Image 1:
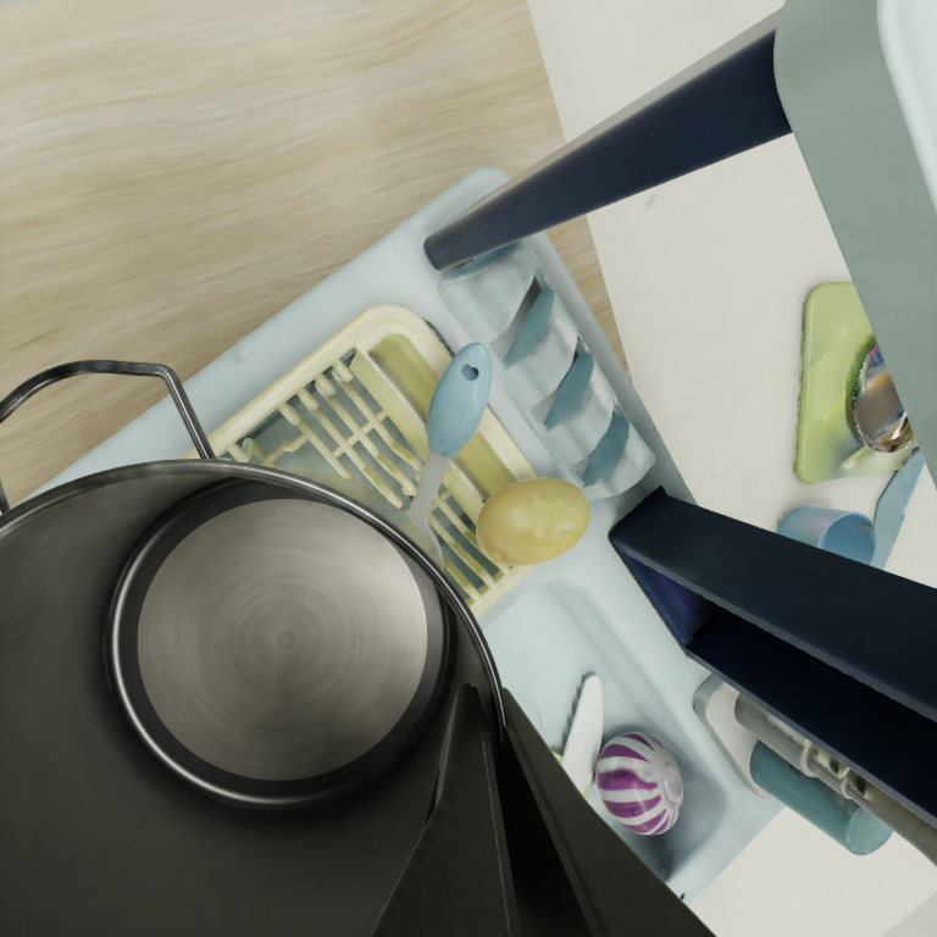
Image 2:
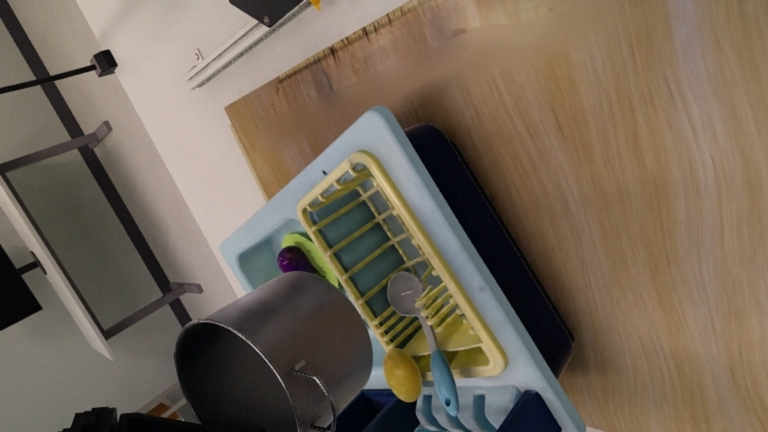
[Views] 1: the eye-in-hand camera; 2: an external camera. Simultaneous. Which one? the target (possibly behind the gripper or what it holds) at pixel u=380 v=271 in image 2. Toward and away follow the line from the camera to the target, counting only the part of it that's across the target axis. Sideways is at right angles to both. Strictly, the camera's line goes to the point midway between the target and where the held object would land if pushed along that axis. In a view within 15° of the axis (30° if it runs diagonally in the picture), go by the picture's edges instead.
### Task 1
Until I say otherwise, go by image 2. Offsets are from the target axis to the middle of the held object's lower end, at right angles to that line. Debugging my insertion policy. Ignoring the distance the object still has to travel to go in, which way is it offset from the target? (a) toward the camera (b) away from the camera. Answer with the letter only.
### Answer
a
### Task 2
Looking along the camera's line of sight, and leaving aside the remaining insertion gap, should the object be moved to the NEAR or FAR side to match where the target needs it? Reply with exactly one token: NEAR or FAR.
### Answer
FAR
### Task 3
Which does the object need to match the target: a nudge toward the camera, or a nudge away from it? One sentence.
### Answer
It needs a nudge away from the camera.
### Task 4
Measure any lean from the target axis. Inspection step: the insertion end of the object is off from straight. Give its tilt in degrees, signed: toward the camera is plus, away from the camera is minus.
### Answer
-16.1°
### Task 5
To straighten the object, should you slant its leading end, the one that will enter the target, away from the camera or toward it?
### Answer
toward
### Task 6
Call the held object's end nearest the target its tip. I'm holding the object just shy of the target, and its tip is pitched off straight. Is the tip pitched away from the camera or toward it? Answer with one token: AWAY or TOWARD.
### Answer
AWAY
